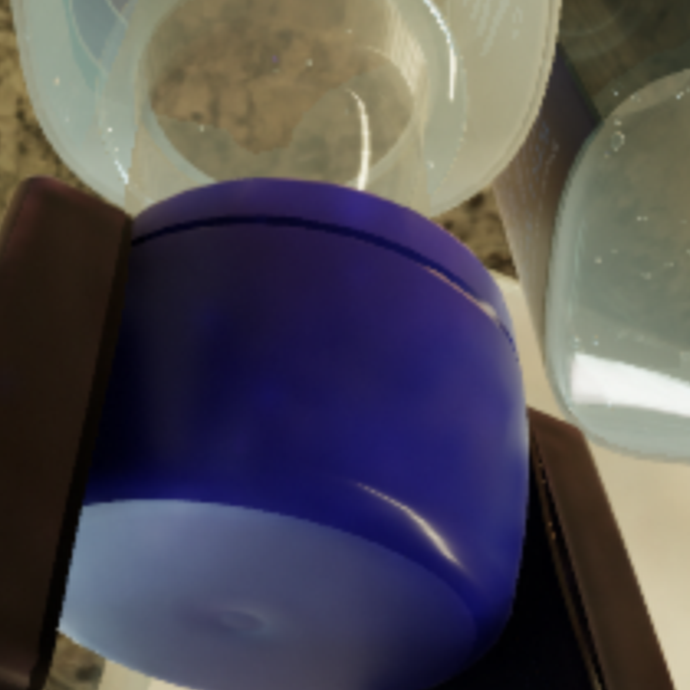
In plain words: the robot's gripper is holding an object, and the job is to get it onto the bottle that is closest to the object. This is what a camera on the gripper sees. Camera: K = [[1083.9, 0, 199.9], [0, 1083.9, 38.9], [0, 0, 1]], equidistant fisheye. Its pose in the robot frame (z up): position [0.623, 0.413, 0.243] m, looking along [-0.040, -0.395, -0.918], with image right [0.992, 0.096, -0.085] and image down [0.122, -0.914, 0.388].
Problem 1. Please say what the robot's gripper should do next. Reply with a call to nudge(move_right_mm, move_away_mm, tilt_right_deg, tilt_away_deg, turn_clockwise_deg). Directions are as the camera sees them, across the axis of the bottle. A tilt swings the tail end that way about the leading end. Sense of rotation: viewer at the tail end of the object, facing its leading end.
nudge(-1.8, -2.2, 7, -12, 0)
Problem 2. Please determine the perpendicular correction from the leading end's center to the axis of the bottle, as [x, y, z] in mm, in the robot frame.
[-2.1, 1.9, 0.0]
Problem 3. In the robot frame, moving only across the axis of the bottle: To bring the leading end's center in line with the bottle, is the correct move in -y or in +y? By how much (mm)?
+y, 2 mm
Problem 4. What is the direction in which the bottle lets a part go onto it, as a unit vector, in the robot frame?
[0.00, 0.00, -1.00]
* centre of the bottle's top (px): (275,221)
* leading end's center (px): (298,329)
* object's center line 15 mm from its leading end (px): (260,520)
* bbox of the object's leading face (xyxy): [92, 168, 513, 450]
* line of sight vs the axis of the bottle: 32°
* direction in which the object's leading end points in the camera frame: [0.20, -0.56, 0.80]
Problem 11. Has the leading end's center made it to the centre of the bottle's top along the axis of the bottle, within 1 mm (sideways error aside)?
no
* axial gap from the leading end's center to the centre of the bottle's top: 10 mm
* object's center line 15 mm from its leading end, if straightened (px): (295,491)
